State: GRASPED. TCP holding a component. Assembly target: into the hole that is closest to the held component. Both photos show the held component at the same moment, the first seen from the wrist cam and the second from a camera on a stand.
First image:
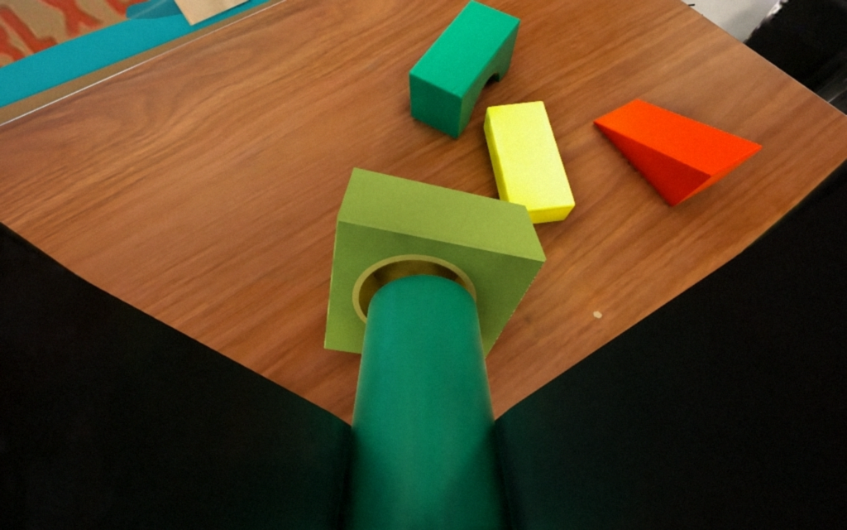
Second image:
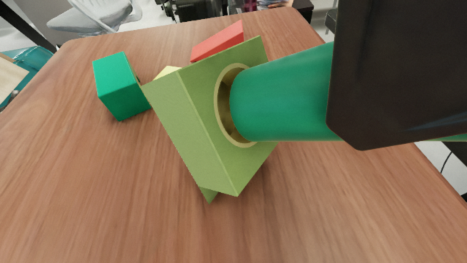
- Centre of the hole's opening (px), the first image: x=414, y=302
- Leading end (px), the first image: x=422, y=312
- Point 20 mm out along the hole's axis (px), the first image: x=412, y=365
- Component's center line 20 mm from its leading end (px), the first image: x=422, y=377
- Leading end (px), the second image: x=252, y=106
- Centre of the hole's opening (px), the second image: x=244, y=105
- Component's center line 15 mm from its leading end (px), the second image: x=285, y=101
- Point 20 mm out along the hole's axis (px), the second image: x=290, y=99
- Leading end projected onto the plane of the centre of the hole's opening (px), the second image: x=249, y=106
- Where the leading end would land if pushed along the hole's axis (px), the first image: x=422, y=307
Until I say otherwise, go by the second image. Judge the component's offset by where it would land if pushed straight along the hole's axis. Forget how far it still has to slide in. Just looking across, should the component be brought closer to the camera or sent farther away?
closer
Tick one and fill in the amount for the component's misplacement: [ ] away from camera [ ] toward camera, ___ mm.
Away from camera, 3.1 mm
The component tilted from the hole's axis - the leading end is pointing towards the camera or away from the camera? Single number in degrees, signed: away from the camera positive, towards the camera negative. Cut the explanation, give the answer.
-0.8
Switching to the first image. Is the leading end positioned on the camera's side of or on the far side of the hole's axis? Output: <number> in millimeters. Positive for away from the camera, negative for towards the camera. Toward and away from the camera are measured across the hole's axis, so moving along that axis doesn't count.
2.1
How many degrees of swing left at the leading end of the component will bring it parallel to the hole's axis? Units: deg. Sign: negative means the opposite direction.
-0.5
